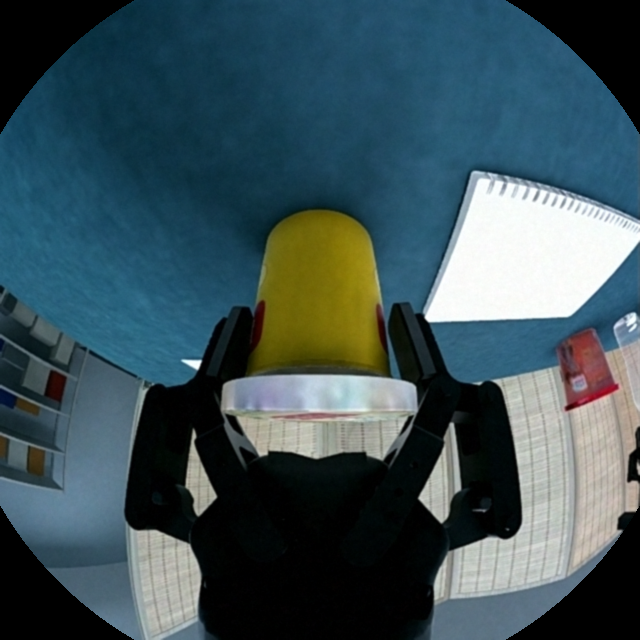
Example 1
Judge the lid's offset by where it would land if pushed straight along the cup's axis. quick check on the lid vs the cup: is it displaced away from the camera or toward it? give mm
toward the camera, 18.6 mm
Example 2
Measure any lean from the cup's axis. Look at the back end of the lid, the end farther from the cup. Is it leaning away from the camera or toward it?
Away
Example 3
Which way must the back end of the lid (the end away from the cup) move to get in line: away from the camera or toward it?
Toward it
